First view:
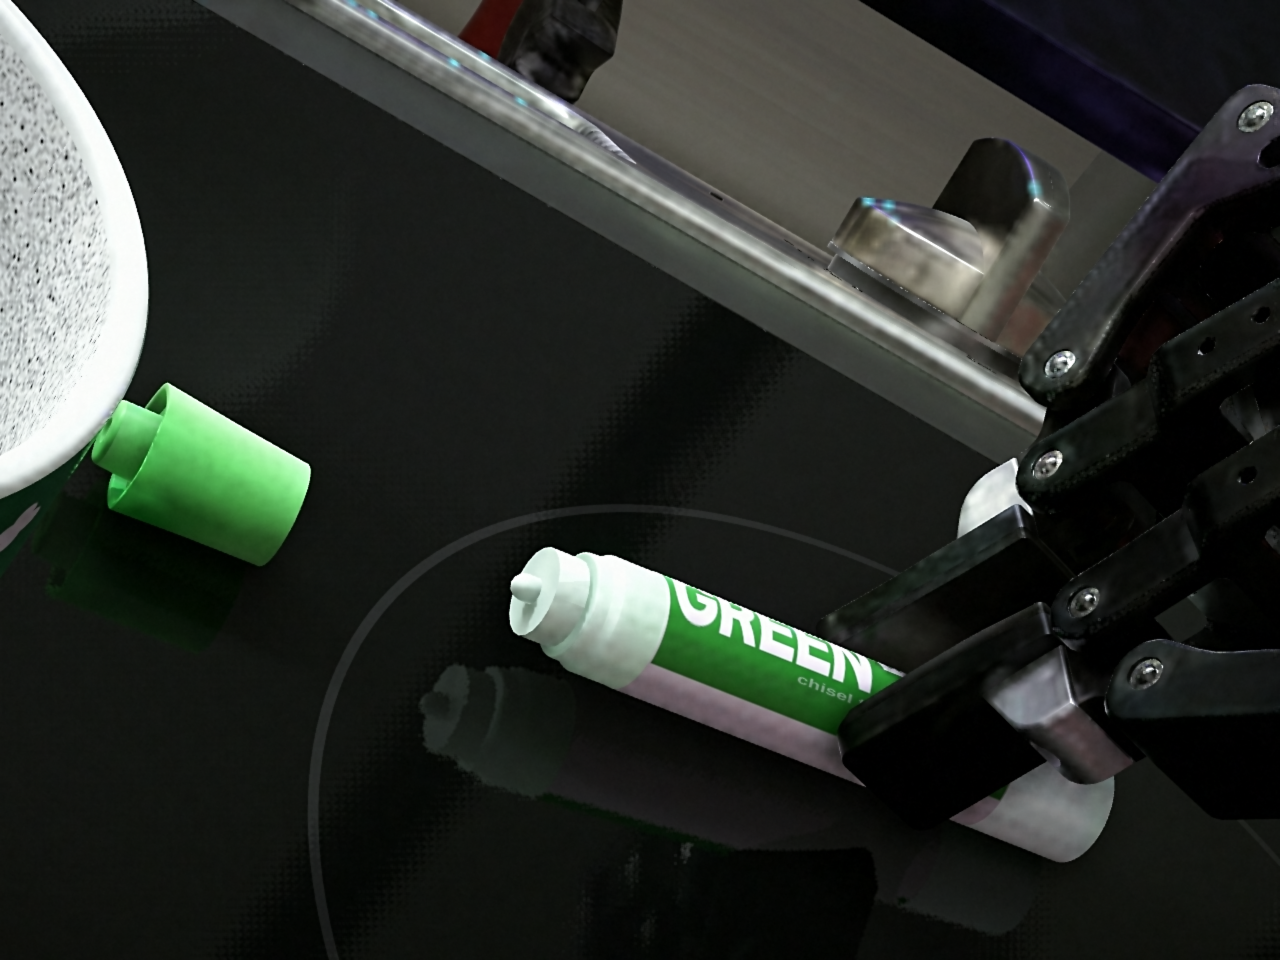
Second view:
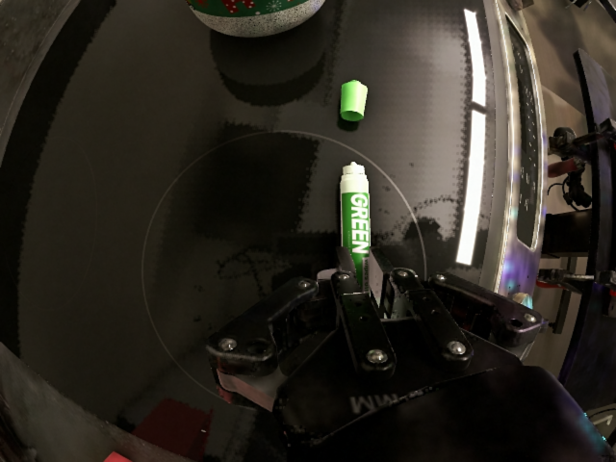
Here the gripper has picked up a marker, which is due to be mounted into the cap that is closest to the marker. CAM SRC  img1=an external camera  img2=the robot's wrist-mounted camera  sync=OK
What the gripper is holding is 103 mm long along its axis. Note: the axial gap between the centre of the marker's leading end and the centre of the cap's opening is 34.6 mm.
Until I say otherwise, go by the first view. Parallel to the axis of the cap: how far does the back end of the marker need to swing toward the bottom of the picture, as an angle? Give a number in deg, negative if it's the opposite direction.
4

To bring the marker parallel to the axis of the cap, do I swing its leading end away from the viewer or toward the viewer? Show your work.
Leading end at (512, 582)
50 mm back along its center line: (797, 694)
If it were straight, that would be at (808, 724)
The difference has a component of 18.5 px away from the viewer
At about 2.42 px/mm, that's 18.5 / 2.42 = 7.6 mm
Its back end leans asin(7.6 / 50) = 9° that way, so its leading end points toward the viewer
=> Away
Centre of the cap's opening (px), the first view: (283, 515)
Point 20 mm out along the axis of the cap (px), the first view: (408, 574)
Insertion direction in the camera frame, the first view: [-0.85, -0.42, -0.30]
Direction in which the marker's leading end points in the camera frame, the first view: [-0.83, -0.34, -0.44]
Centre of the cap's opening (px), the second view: (351, 116)
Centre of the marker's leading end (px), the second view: (353, 161)
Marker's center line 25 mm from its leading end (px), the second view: (354, 200)
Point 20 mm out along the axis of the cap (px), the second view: (348, 142)
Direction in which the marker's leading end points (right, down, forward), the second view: [-0.02, -1.00, 0.02]
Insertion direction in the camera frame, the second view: [0.14, -0.99, 0.06]
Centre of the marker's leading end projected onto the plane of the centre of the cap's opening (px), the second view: (358, 114)
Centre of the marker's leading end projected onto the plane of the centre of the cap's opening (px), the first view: (299, 479)
